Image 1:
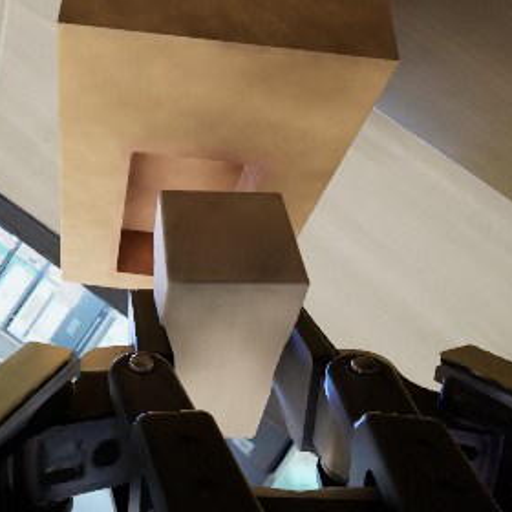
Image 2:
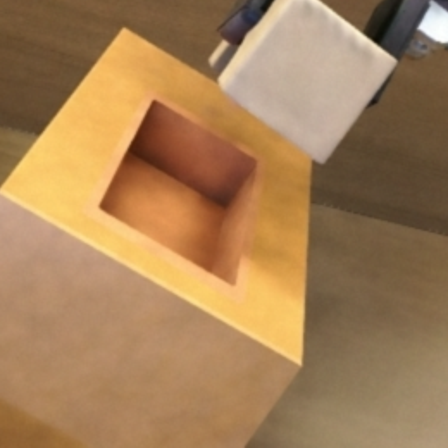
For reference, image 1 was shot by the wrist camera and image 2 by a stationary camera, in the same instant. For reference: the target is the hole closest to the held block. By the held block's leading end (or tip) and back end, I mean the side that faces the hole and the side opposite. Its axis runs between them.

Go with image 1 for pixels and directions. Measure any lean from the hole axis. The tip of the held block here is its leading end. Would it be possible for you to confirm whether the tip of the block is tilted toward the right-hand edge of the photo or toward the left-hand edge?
It is tilted toward the left-hand edge.
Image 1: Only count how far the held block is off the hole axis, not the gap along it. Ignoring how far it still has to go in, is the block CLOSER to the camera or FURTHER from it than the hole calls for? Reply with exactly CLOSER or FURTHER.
CLOSER
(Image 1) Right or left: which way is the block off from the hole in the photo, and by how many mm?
Right, 7.0 mm
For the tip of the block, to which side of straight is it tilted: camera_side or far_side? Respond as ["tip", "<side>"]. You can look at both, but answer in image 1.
["tip", "far_side"]
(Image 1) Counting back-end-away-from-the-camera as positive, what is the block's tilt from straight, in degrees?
-15 degrees
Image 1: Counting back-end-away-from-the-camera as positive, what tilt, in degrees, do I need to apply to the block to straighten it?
15 degrees
